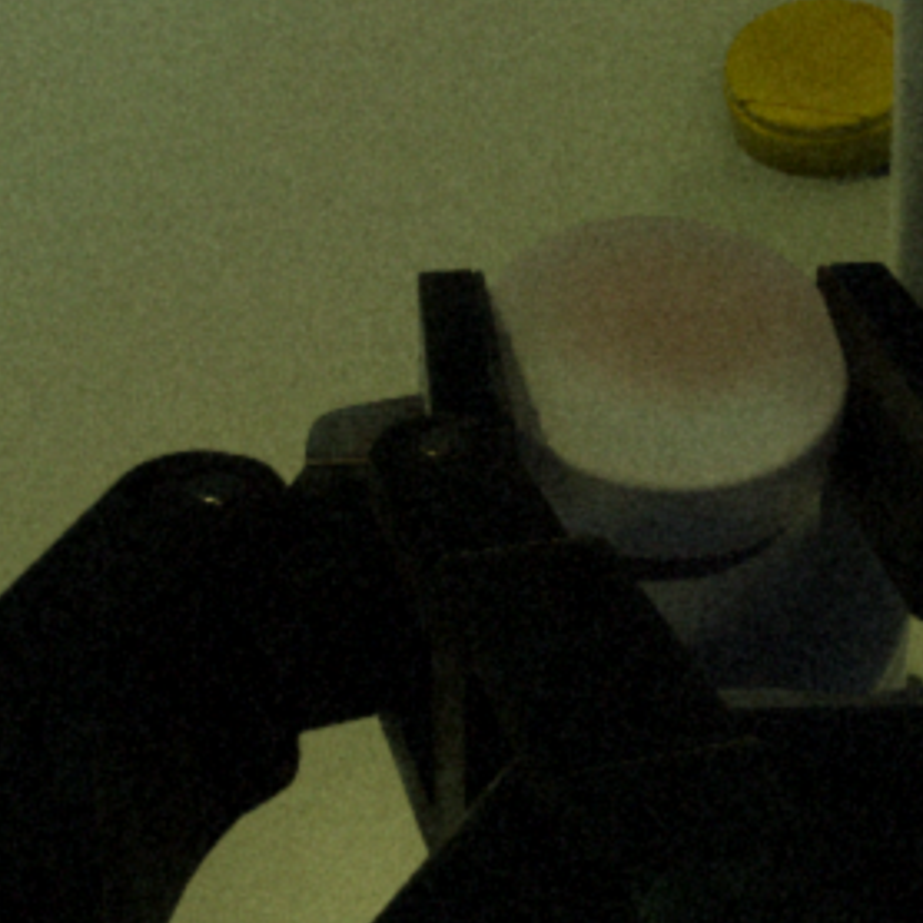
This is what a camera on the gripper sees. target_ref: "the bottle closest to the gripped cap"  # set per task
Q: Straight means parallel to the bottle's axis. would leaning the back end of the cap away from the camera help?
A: no
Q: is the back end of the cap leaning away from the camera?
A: yes
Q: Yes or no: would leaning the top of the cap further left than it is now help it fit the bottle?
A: yes
